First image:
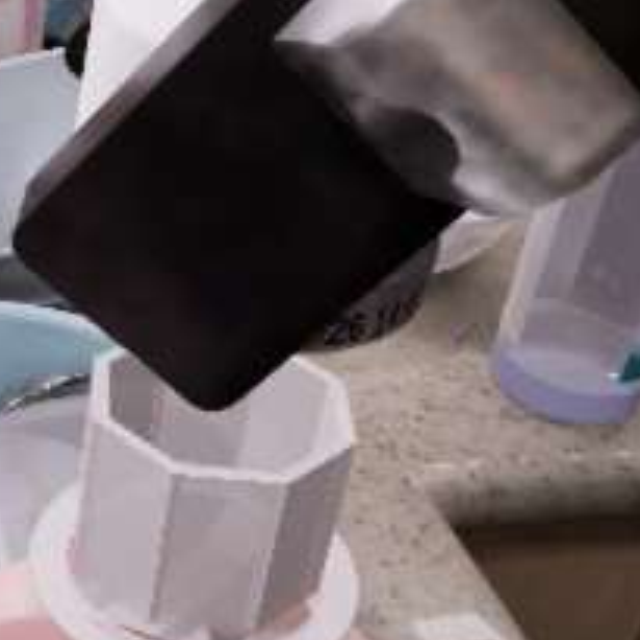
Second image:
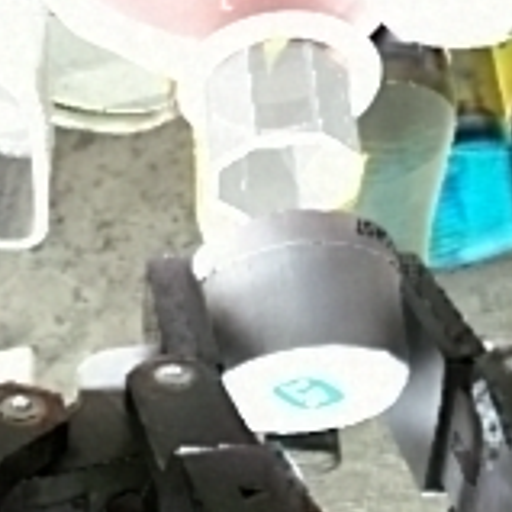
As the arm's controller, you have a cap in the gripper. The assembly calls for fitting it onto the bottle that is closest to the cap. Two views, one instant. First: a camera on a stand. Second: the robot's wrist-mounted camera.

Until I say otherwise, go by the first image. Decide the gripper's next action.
It's lined up and straight, so guide it straight on.
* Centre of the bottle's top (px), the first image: (222, 398)
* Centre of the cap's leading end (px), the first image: (245, 254)
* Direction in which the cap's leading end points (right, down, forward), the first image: [-0.13, 0.79, 0.60]
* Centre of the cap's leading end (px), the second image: (291, 264)
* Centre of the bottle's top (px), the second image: (281, 182)
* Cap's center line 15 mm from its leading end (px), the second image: (302, 351)
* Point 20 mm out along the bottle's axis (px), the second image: (293, 291)
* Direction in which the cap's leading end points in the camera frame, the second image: [-0.04, -0.90, 0.43]
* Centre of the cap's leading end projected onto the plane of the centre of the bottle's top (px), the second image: (282, 183)
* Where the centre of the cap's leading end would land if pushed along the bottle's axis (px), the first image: (218, 398)
